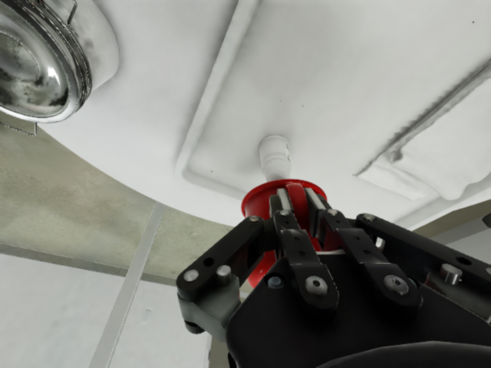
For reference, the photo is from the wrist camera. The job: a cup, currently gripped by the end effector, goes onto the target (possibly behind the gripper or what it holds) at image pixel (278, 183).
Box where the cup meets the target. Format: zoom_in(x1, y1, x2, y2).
zoom_in(230, 160, 350, 280)
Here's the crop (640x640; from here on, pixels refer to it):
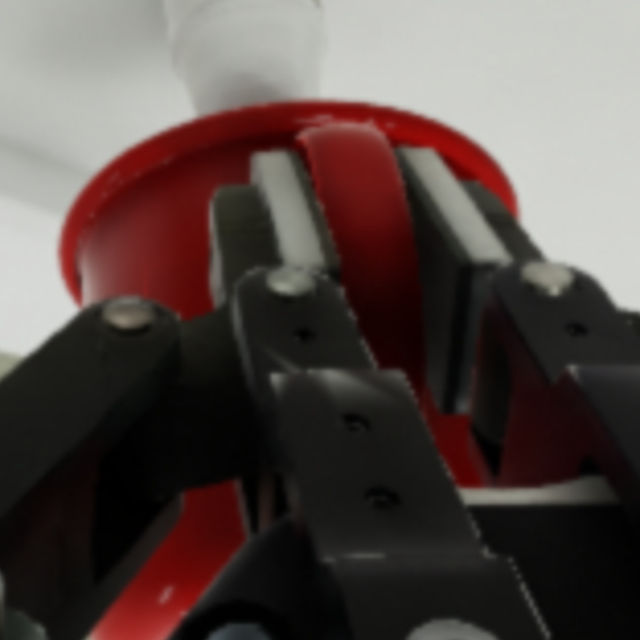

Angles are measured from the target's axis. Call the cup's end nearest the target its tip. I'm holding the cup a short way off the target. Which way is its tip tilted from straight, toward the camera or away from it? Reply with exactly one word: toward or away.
toward

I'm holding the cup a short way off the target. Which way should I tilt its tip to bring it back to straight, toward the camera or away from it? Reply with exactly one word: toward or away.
away

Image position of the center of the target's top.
[258, 121]

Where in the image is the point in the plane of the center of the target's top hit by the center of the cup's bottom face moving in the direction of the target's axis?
[265, 120]

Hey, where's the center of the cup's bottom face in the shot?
[281, 241]

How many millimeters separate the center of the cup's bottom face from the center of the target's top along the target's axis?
35 mm

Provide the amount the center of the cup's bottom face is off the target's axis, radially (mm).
2
